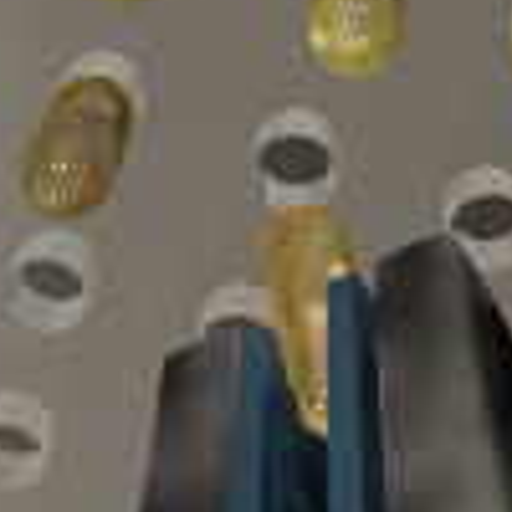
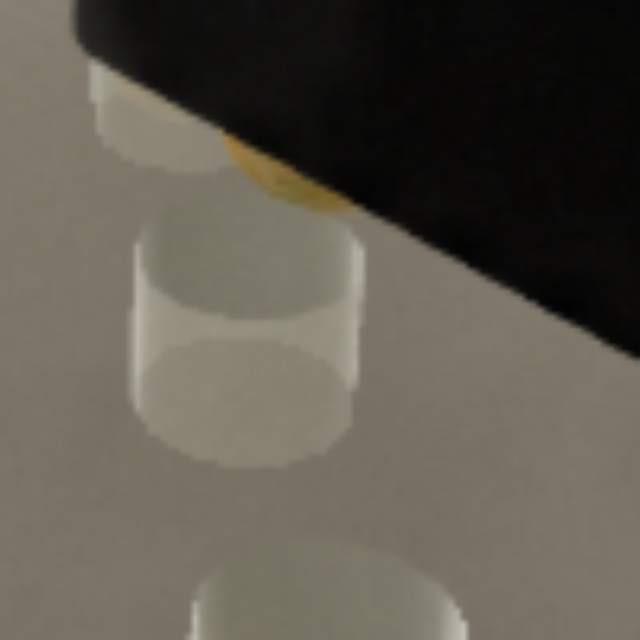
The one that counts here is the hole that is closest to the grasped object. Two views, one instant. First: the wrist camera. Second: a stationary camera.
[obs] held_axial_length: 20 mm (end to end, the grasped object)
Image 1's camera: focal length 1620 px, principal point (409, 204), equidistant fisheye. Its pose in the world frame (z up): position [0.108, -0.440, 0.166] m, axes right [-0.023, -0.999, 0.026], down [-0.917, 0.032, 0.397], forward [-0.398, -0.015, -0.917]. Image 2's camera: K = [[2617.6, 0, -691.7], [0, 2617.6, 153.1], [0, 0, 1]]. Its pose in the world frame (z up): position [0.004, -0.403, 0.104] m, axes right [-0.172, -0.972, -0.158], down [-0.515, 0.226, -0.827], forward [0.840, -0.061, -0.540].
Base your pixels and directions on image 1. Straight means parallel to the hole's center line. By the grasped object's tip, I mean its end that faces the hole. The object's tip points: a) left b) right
a
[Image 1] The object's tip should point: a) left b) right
b
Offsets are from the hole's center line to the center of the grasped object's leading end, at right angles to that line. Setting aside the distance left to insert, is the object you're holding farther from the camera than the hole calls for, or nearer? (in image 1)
Farther
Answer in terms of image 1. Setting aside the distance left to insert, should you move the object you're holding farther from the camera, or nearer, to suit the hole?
Nearer
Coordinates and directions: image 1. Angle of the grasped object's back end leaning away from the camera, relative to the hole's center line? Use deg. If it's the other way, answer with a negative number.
20
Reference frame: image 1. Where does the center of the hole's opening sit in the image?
(293, 175)
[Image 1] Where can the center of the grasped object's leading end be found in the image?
(296, 217)
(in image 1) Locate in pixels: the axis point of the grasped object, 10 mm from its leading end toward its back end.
(320, 320)
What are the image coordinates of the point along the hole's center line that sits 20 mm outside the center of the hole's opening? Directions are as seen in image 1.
(281, 297)
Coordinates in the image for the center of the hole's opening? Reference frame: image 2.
(248, 254)
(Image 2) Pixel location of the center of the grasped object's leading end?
(290, 171)
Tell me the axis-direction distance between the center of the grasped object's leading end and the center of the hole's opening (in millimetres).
3.9 mm
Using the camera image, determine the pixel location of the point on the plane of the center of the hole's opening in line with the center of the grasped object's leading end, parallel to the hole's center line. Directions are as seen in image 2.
(284, 284)
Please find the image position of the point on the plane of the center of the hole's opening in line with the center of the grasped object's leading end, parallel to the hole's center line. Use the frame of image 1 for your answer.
(298, 195)
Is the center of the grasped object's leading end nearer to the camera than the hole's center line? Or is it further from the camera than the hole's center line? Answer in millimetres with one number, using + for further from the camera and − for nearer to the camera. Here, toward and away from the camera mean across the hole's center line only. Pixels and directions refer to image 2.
-1.4
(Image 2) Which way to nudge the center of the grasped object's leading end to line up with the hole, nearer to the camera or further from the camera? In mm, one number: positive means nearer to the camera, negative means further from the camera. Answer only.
-1.4
